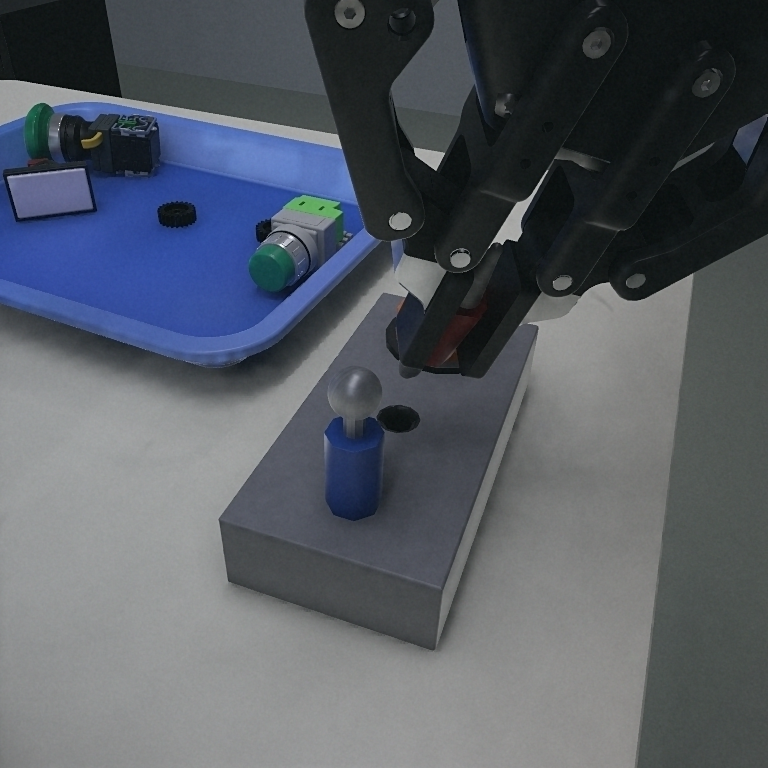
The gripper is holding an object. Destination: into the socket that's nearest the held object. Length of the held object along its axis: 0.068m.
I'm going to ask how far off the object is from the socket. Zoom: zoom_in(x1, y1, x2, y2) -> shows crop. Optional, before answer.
zoom_in(340, 350, 460, 470)
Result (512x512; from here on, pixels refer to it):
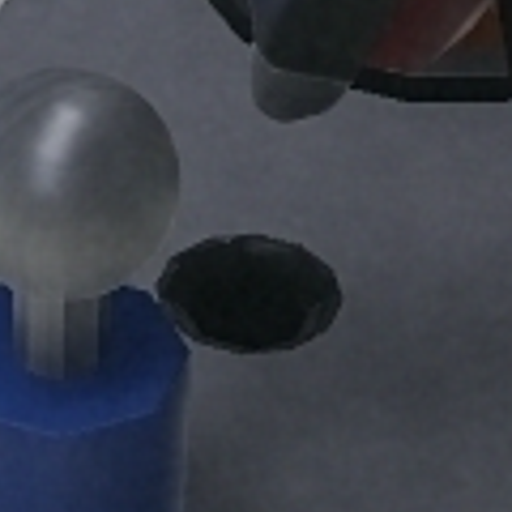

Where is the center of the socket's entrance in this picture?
(248, 292)

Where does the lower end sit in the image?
(278, 96)

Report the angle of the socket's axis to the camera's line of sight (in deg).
50

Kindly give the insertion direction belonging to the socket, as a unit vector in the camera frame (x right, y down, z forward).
[-0.03, 0.79, 0.61]

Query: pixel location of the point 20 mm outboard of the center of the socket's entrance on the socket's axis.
(260, 96)

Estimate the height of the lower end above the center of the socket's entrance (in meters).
0.019

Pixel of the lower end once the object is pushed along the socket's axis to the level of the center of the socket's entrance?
(266, 284)

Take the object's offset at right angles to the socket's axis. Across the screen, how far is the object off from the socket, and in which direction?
1 mm to the right

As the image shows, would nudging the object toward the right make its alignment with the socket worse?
Yes

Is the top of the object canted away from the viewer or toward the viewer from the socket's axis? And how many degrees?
21° toward

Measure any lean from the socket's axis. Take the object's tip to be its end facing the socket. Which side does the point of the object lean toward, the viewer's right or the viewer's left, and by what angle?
The viewer's left, 19°

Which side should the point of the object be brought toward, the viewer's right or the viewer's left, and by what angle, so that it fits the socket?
The viewer's right, 19°

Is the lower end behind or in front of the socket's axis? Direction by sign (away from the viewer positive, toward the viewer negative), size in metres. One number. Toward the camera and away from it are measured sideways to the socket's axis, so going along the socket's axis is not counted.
0.001
